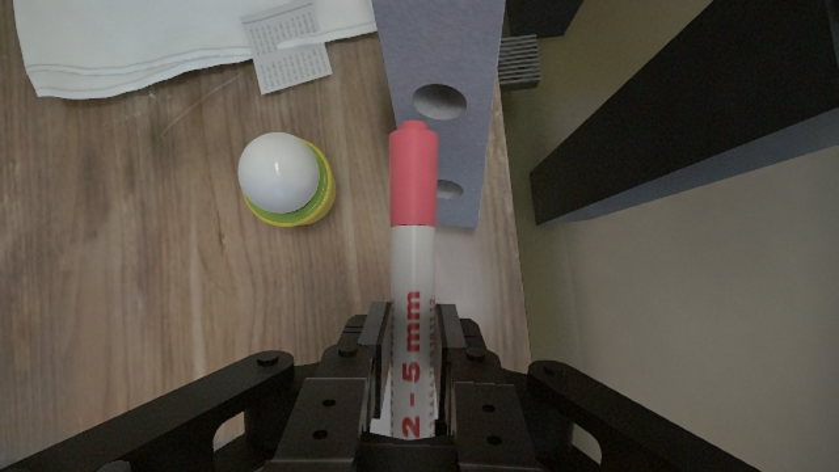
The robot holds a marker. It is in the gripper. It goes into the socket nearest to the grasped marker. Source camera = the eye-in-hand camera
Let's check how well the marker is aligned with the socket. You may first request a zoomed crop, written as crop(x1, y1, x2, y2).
crop(290, 20, 620, 350)
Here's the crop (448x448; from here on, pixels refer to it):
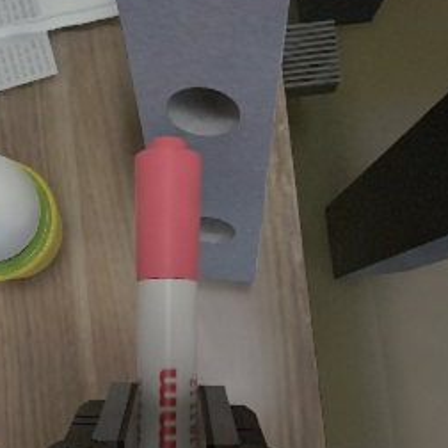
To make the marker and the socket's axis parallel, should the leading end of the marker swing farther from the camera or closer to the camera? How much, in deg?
15° farther
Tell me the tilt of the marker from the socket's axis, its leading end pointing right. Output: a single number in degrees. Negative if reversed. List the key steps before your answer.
Leading end at x=168, y=141
50 mm back along its center line: x=167, y=325
If it were straight, that would be at x=137, y=313
The difference has a component of 30.8 px right
At about 3.96 px/mm, that's 30.8 / 3.96 = 7.8 mm
Its rear end leans asin(7.8 / 50) = 9° that way, so its leading end points left
Answer: -9
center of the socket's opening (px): x=202, y=112
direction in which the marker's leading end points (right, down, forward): [0.00, -0.99, 0.11]
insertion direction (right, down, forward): [0.14, -0.92, 0.36]
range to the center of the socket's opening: 17.6 cm
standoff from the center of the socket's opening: 11.1 mm
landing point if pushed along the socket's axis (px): x=173, y=108
